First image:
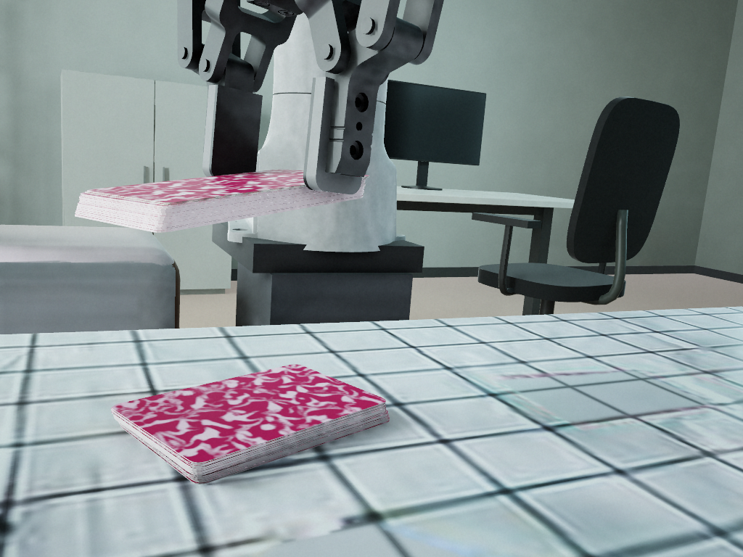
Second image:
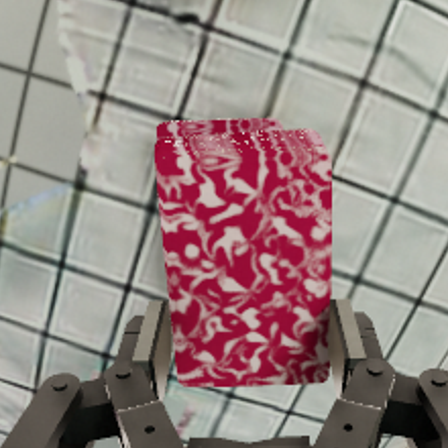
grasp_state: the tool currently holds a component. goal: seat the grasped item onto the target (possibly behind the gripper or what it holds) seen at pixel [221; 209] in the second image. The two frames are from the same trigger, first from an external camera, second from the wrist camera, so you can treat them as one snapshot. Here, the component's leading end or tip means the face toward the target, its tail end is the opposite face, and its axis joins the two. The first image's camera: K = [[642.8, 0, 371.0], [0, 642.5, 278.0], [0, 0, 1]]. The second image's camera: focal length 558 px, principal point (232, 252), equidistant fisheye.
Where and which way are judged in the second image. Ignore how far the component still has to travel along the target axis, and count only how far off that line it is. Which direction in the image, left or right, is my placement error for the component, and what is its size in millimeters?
Right, 11.5 mm

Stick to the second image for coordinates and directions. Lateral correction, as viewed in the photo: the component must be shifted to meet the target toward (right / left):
Left

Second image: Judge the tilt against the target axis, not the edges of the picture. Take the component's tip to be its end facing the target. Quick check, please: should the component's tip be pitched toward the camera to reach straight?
Yes

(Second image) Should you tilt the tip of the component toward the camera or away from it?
toward

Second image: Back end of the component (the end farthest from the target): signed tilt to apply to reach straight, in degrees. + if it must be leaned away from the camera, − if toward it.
7°

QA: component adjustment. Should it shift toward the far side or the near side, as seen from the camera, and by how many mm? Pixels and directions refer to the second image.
Far side, 9.1 mm

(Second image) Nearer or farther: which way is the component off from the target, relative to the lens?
Nearer
